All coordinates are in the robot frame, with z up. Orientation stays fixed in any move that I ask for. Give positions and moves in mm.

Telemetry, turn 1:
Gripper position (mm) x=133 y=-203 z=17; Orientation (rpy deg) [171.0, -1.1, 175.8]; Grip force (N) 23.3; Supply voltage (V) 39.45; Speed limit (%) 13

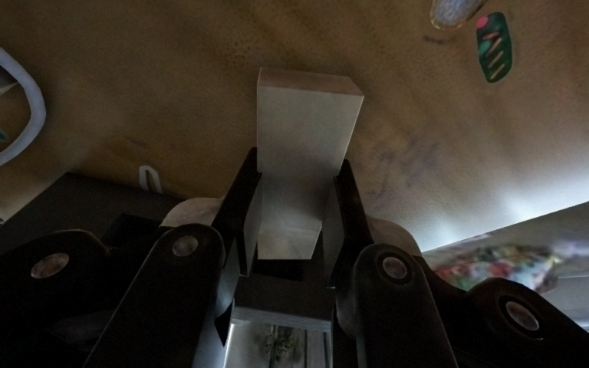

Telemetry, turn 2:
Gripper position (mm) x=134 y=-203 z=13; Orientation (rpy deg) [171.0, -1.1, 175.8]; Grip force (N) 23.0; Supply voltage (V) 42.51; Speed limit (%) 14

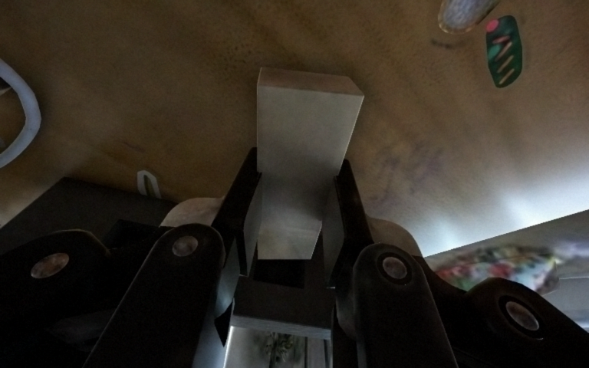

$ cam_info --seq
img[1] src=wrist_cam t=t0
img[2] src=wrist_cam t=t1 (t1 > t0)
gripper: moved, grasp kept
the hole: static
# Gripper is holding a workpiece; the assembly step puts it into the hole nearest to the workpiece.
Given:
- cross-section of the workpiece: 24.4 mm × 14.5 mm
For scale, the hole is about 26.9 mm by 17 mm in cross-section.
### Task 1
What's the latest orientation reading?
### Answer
[171.0, -1.1, 175.8]
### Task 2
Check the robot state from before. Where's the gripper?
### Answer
x=134 y=-203 z=13
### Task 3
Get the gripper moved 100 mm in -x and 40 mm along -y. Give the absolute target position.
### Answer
x=34 y=-243 z=13
